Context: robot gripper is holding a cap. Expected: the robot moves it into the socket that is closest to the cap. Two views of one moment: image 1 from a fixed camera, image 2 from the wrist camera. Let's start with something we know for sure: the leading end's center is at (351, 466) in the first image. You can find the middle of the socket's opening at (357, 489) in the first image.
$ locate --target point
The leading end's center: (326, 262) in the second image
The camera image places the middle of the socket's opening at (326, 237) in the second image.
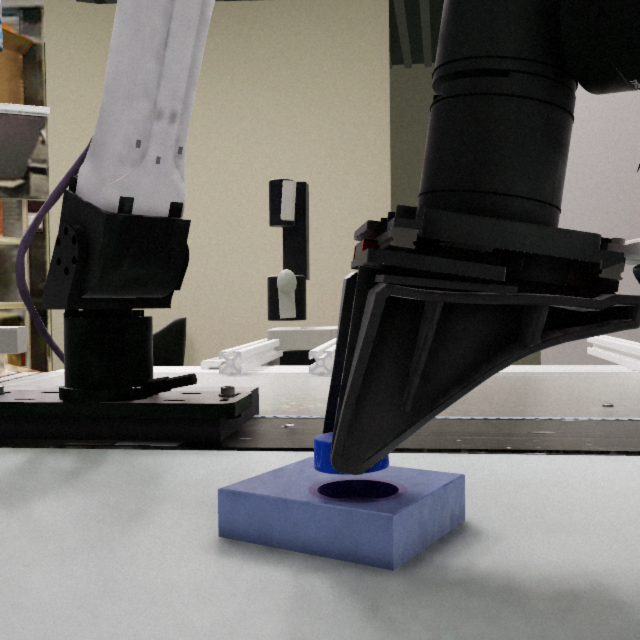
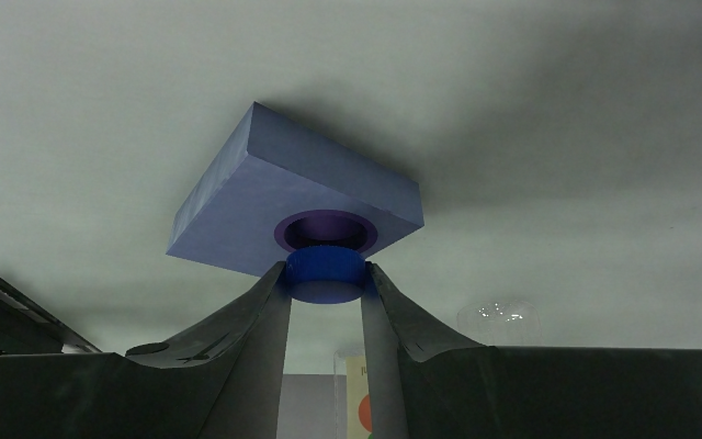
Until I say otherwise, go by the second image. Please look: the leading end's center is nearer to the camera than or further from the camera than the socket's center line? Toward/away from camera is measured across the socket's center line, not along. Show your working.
The second image: leading end at (326, 262), socket at (326, 237)
The first image: leading end at (351, 466), socket at (357, 489)
Let g be the gap along the axis, d the offset away from the second image's camera, and s the offset to the right in the second image
s ≈ 0.1 mm
In the second image it looks 9.6 mm out along the axis: 0.88 g + 0.48 d = 9.6
In the first image it looks -2.4 mm across the axis (right is positive): -1.0 d + 0.09 s = -2.4
Solving: g = 9.6 mm, d = 2.4 mm
Answer: Further
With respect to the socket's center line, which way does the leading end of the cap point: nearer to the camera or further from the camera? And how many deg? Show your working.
Leading end at (326, 262)
10 mm back along its center line: (325, 287)
If it were straight, that would be at (325, 286)
The difference has a component of 0.3 px further from the camera
At about 0.99 px/mm, that's 0.3 / 0.99 = 0.3 mm
Its back end leans asin(0.3 / 10) = 2° that way, so its leading end points nearer to the camera
Answer: 2 degrees nearer
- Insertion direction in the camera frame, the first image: [0.01, 1.00, 0.03]
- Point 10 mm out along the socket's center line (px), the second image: (325, 260)
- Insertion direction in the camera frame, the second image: [-0.02, -0.85, 0.52]
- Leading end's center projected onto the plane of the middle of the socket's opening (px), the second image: (326, 240)
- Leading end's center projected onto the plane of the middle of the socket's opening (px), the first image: (352, 489)
